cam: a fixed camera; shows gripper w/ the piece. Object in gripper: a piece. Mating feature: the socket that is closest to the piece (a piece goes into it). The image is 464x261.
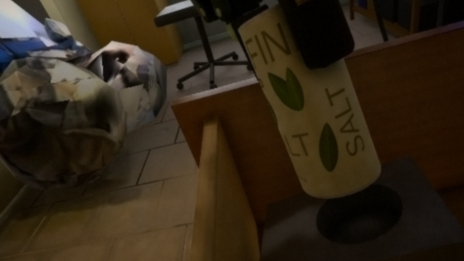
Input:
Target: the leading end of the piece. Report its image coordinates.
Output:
(340, 178)
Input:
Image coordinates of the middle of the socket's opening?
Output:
(355, 211)
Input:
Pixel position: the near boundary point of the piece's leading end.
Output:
(350, 196)
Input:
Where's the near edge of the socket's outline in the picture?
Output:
(371, 240)
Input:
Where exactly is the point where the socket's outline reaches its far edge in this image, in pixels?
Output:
(344, 189)
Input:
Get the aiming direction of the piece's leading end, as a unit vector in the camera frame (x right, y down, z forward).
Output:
[0.41, 0.89, 0.19]
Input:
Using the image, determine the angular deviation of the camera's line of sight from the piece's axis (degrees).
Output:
63.9
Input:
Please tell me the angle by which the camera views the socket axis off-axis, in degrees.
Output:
51.7
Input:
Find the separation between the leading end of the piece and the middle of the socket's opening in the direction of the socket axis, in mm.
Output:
20.2
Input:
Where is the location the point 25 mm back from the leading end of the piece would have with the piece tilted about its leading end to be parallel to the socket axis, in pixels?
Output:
(320, 140)
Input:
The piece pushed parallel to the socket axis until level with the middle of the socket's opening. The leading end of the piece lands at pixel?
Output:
(356, 207)
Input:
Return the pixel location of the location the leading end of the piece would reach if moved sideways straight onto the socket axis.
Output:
(340, 182)
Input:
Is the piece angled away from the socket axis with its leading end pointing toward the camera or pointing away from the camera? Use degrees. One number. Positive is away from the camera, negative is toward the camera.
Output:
-5.9
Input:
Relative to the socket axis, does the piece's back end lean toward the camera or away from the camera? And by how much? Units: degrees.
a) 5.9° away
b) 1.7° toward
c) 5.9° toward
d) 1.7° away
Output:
a
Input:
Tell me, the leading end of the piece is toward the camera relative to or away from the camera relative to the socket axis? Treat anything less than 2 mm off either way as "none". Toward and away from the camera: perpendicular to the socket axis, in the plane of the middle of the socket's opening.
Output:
Away
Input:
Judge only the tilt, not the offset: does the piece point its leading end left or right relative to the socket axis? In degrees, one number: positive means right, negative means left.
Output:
-6.5
